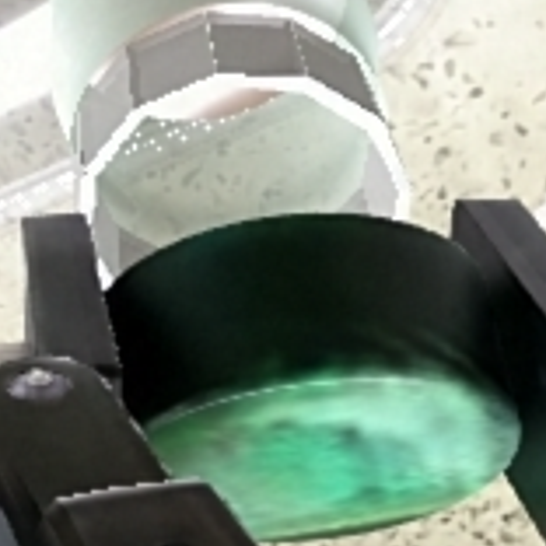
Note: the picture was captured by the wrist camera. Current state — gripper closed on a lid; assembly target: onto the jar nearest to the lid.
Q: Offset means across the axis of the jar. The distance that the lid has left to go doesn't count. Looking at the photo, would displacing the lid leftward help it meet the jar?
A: Yes
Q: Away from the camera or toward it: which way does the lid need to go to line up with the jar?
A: toward
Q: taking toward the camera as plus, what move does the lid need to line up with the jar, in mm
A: +7.3 mm
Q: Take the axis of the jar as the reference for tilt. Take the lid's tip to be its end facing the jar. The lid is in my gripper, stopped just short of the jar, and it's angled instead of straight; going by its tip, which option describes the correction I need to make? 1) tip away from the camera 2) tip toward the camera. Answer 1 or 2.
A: 1
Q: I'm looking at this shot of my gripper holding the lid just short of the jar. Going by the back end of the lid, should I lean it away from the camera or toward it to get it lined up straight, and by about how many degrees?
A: Toward the camera, 23°
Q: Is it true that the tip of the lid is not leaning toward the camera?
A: No
